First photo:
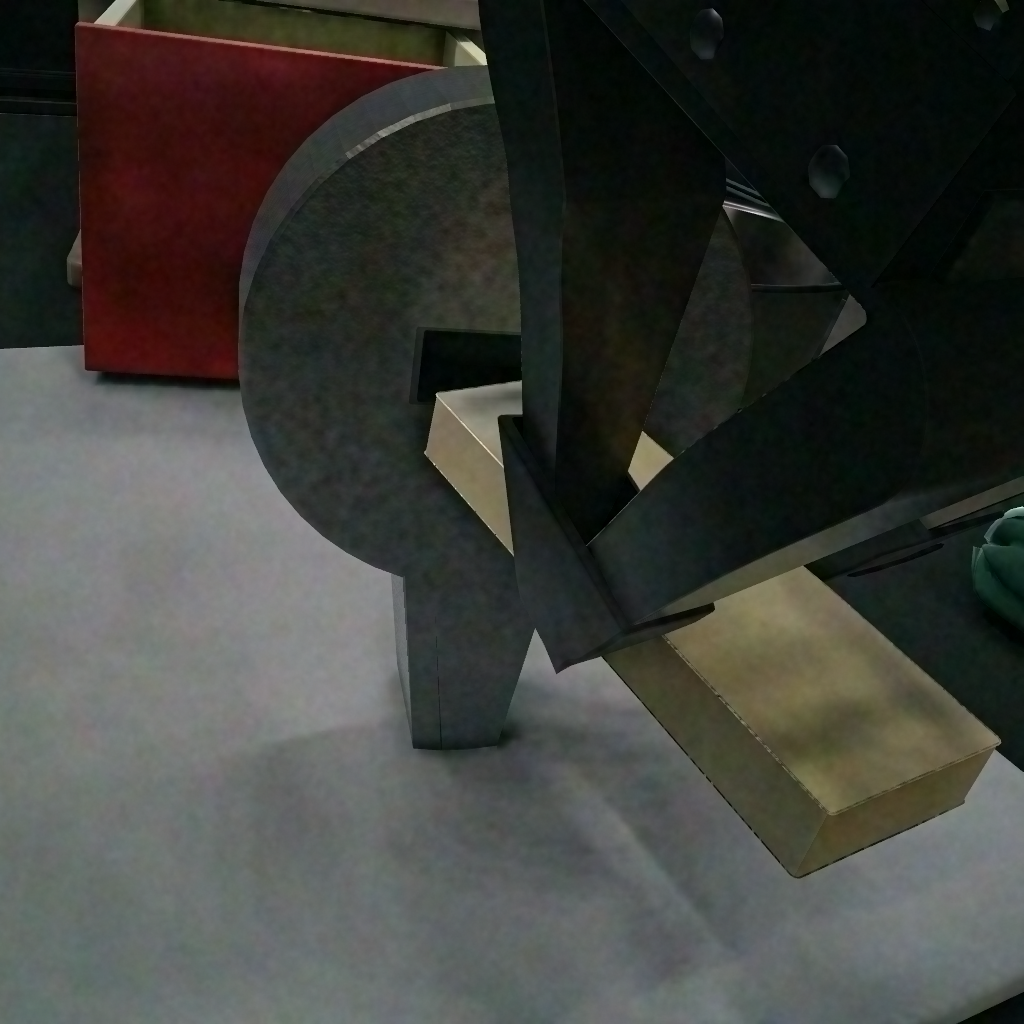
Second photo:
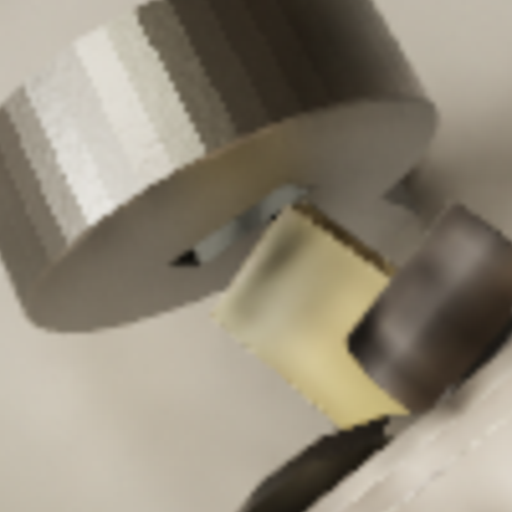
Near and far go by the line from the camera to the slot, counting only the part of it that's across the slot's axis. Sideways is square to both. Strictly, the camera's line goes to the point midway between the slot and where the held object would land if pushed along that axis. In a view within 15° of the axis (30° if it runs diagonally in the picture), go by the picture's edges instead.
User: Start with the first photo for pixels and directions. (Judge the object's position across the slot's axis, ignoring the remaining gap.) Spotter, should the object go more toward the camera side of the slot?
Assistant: Yes

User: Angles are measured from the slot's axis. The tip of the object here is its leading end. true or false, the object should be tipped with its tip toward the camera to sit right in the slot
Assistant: false

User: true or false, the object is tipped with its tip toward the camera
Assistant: true

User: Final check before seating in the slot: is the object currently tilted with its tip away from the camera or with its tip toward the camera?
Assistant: It is tilted with its tip 19° toward the camera.

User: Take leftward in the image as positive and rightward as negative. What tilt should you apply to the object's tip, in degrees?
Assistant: -15°

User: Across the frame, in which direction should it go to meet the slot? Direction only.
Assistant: right

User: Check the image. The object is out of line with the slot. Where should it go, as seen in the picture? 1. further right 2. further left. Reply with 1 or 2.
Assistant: 1
